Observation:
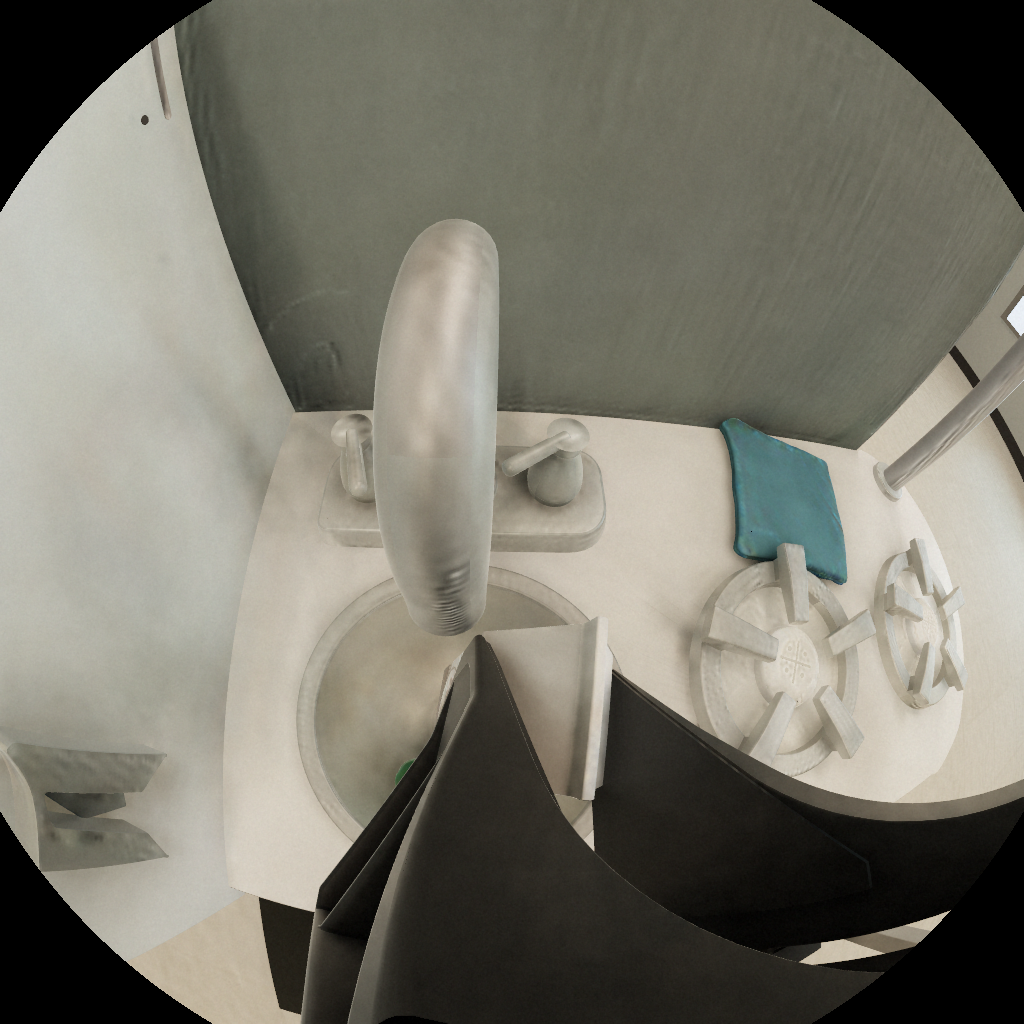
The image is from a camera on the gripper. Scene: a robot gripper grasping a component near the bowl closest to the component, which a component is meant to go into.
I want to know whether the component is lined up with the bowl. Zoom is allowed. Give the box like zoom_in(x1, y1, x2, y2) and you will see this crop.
zoom_in(210, 404, 830, 1024)
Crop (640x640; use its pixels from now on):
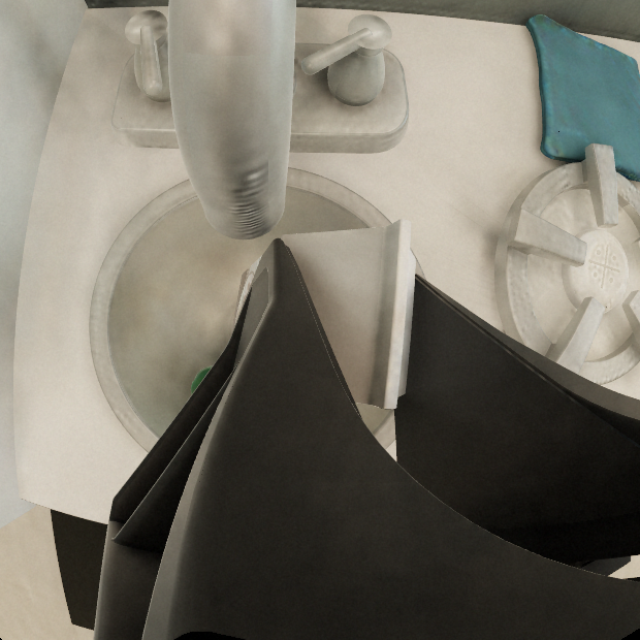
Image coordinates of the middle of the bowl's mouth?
(259, 333)
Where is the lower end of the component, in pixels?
(280, 324)
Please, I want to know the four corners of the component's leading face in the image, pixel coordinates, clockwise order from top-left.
(242, 271), (330, 287), (319, 373), (226, 360)
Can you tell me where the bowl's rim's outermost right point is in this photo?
(416, 329)
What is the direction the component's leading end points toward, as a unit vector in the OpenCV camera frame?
[-0.29, 0.48, 0.83]
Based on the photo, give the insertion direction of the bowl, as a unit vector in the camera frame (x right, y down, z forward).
[-0.08, 0.47, 0.88]
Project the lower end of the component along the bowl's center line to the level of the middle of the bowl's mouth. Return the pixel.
(280, 323)
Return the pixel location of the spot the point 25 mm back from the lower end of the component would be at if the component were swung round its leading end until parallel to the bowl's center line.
(281, 325)
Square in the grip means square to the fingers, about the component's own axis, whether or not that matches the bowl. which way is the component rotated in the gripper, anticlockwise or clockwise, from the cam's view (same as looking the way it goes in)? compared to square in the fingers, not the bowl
anticlockwise
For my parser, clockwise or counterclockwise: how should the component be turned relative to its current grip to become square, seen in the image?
clockwise
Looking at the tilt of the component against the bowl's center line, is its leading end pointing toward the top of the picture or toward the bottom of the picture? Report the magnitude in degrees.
2° down
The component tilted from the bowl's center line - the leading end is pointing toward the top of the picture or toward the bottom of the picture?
Down
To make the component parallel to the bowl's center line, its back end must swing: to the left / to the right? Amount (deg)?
12° left
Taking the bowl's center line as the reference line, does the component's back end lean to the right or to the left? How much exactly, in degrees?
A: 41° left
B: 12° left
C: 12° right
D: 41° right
C
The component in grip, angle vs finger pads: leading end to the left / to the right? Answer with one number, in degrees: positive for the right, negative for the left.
4
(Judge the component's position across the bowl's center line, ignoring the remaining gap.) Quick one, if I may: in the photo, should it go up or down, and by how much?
Down, 5 mm
